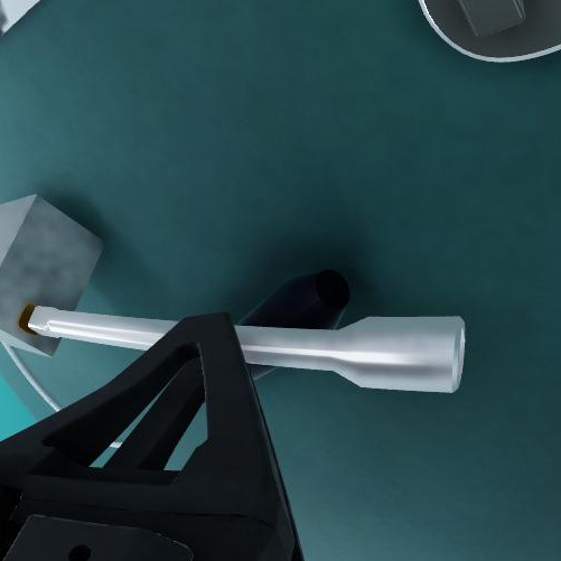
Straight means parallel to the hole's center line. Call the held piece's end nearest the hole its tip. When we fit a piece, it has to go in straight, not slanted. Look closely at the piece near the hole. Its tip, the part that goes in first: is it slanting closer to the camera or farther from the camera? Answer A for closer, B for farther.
A

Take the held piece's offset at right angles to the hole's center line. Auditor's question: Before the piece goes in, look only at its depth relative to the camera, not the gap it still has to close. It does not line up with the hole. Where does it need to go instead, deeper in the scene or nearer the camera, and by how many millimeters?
Nearer the camera, 0.8 mm

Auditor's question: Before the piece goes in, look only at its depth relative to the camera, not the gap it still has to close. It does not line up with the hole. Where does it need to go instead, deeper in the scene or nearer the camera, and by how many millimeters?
Nearer the camera, 0.8 mm

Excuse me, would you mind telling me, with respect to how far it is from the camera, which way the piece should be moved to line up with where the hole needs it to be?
Nearer the camera

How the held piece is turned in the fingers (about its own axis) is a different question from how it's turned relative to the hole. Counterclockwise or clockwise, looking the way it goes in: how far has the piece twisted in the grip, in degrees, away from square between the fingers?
counterclockwise, 23.6 degrees
